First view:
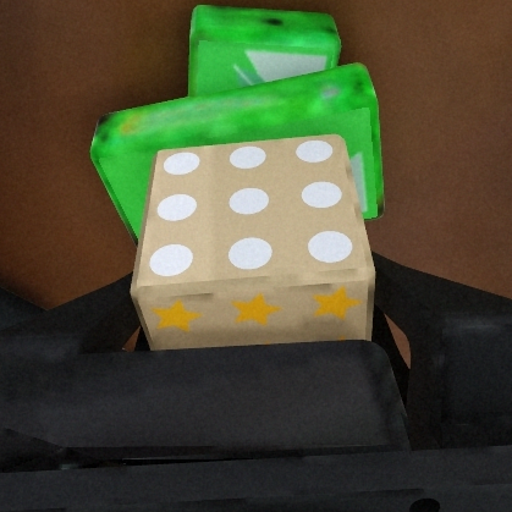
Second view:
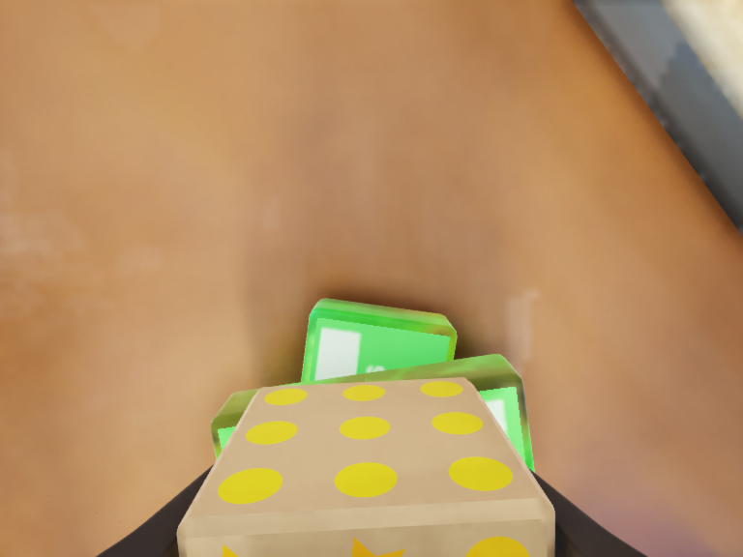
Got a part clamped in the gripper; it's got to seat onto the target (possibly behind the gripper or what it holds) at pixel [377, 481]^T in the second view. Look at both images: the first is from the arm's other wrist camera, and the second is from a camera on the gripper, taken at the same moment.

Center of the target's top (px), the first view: (246, 191)
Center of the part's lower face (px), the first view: (256, 209)
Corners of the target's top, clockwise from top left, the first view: (90, 156), (375, 101), (384, 221), (143, 263)
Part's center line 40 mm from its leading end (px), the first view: (260, 312)
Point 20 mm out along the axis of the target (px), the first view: (249, 236)
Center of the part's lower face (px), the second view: (368, 479)
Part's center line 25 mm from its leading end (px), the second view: (370, 548)
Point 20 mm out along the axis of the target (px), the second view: (379, 531)
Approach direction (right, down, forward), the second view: [-0.01, -0.14, 0.99]
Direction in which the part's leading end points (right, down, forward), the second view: [-0.02, -0.14, 0.99]
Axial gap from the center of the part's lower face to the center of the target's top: 4.9 mm
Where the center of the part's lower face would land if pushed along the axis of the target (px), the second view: (368, 469)
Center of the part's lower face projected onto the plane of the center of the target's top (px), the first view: (255, 199)
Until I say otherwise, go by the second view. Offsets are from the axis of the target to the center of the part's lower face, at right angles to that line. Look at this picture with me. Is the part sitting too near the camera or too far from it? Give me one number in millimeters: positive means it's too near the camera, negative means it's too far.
+3.5 mm
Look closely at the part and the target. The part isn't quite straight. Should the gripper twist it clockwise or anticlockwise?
anticlockwise
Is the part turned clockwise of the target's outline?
Yes.
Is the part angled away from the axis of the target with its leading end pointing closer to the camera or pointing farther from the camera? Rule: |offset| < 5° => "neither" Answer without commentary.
neither
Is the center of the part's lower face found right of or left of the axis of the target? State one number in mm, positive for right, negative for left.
-2.5
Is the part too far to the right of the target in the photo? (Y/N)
N
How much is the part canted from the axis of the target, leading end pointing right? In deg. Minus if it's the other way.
-1
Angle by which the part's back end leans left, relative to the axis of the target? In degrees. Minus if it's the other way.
-1
